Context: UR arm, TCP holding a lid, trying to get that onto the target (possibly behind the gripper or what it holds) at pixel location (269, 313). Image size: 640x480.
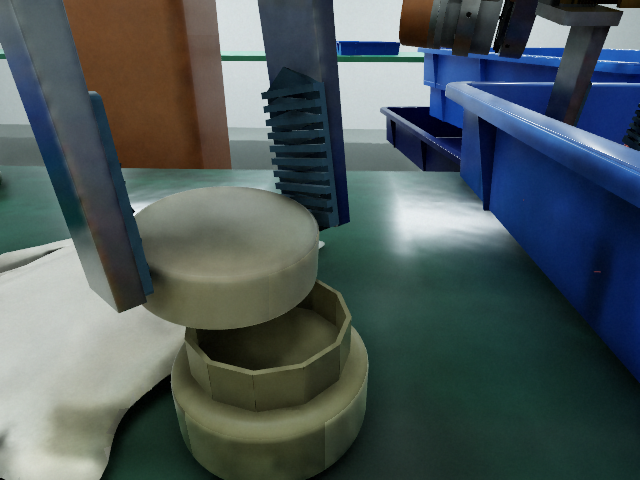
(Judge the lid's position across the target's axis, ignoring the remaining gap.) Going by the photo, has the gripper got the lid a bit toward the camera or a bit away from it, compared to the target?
A bit away from the camera, 12 mm.

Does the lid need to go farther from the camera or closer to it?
Closer to the camera, by 12 mm.

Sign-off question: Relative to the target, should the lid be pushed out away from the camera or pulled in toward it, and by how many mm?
In toward the camera, 12 mm

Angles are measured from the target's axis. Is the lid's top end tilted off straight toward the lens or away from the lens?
Toward the lens, 5 degrees.

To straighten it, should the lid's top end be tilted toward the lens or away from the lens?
Away from the lens, 5 degrees.

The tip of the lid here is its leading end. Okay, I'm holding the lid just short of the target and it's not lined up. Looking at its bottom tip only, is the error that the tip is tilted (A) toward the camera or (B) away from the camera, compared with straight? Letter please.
B

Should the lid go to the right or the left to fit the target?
It should go to the right.

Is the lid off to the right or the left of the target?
It's off to the left.

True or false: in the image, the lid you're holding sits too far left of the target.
True

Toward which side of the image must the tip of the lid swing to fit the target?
Right

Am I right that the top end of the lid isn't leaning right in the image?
No

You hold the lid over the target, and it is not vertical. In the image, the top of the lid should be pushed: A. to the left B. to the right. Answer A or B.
A
